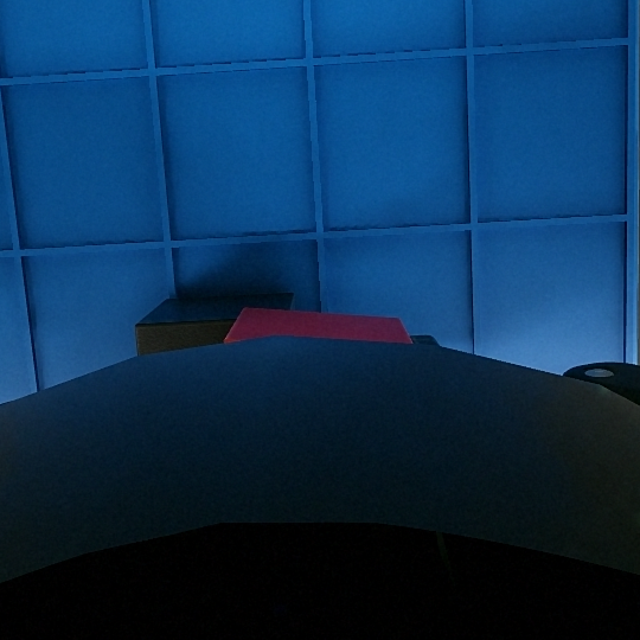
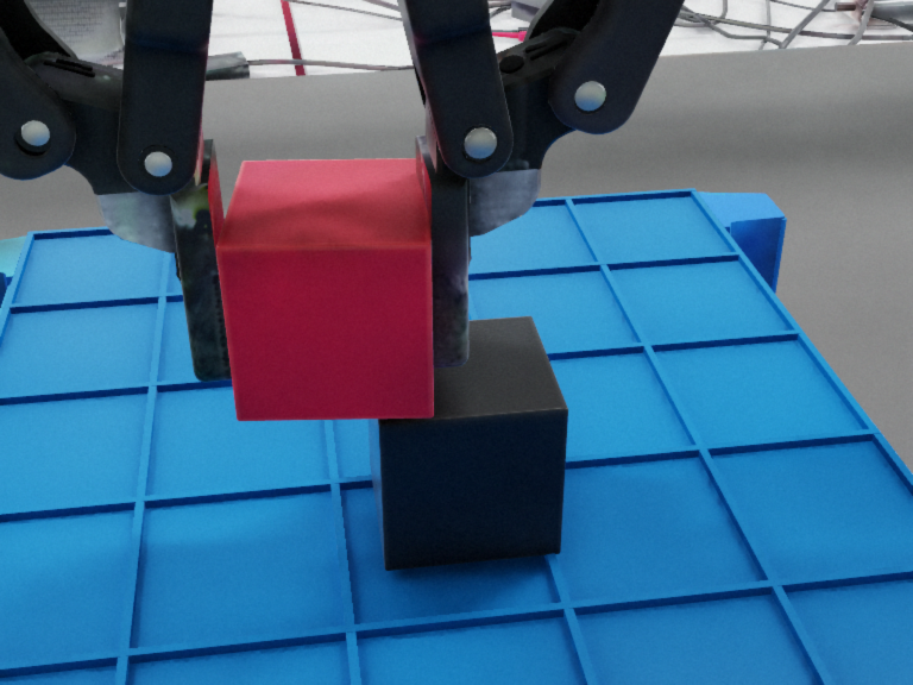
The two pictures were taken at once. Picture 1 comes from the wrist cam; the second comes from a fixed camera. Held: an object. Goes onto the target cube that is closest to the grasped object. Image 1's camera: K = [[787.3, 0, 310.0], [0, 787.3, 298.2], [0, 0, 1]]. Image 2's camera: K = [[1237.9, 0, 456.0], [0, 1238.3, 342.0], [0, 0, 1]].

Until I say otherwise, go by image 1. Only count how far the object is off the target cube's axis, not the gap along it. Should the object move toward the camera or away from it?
away
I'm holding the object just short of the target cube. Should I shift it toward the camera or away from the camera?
I should shift it away from the camera.
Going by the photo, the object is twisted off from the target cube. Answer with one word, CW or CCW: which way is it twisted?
CW
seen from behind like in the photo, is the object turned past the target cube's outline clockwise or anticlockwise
clockwise
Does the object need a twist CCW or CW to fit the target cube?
It needs a 7° twist CCW.
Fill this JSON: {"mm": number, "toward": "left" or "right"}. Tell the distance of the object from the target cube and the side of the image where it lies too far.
{"mm": 22, "toward": "right"}
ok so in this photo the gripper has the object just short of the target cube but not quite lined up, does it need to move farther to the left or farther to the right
farther to the left
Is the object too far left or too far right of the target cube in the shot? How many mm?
Right, 22 mm
